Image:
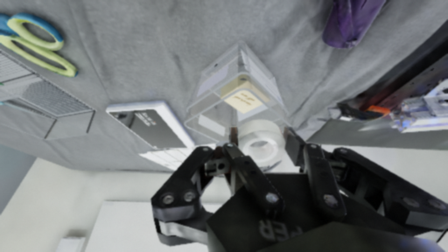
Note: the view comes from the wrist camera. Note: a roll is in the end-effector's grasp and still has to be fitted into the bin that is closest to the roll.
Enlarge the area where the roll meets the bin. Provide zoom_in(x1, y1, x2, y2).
zoom_in(190, 12, 430, 252)
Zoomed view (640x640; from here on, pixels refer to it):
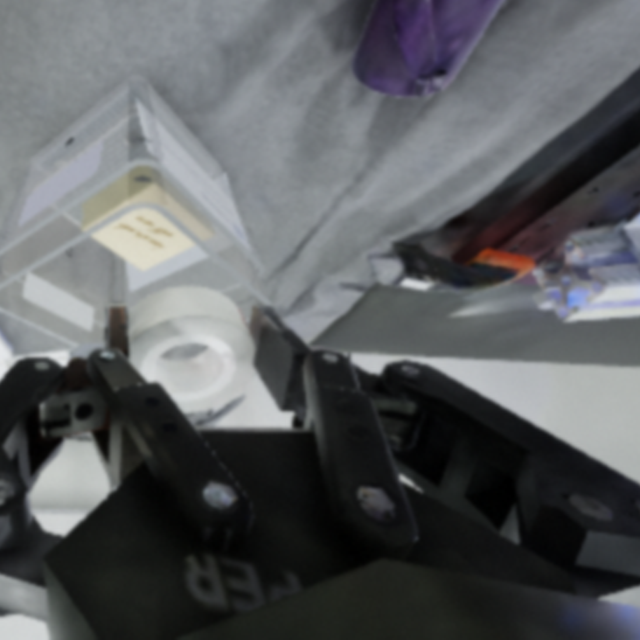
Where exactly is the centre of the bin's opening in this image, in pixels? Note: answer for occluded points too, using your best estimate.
[127, 305]
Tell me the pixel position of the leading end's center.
[180, 337]
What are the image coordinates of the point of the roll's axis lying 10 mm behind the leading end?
[184, 353]
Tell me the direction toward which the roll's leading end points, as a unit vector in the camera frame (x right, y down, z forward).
[0.01, -0.60, 0.80]
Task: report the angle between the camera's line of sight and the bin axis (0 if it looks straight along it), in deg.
59.4°
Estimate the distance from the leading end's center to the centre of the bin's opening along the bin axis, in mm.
18.9 mm
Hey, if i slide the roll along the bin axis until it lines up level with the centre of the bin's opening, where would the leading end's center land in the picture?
[177, 299]
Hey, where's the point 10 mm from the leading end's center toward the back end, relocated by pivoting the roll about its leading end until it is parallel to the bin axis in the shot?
[182, 358]
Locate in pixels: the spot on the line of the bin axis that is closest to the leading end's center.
[128, 342]
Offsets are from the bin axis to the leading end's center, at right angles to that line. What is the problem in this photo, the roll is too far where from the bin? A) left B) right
B
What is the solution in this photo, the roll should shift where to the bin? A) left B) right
A
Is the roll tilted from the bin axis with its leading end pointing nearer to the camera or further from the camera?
Further
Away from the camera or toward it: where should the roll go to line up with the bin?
Away from it
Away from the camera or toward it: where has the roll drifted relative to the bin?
Toward it
